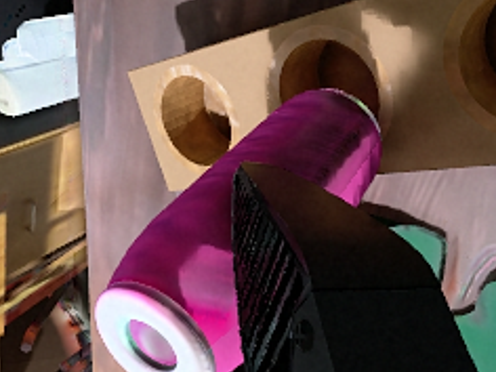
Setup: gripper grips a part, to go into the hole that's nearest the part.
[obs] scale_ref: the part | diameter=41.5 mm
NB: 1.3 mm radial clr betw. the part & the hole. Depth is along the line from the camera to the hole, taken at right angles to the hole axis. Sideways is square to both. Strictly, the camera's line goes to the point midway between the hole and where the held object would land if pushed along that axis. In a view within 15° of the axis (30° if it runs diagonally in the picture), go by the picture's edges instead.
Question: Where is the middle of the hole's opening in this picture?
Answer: (326, 96)
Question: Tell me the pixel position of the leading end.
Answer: (334, 134)
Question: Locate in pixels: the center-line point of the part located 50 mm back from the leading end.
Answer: (269, 208)
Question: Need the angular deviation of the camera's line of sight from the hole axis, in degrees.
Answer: 35 degrees
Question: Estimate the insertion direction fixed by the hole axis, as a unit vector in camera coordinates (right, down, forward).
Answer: [0.54, -0.30, 0.78]
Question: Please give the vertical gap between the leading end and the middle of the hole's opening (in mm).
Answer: 8.7 mm
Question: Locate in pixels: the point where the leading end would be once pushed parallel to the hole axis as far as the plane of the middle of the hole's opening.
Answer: (345, 127)
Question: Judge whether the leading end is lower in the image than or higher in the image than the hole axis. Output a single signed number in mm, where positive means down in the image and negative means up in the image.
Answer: +13.7
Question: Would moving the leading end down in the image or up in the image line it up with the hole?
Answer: Up
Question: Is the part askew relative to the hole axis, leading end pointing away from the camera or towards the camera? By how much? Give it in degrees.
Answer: Away, 3 degrees
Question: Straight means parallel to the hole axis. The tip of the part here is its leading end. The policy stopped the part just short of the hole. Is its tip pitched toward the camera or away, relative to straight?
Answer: Its tip is pitched away from the camera.
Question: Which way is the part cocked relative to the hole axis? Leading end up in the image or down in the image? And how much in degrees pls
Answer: Up, 9 degrees
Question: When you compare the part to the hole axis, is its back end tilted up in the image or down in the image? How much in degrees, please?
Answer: Down, 9 degrees
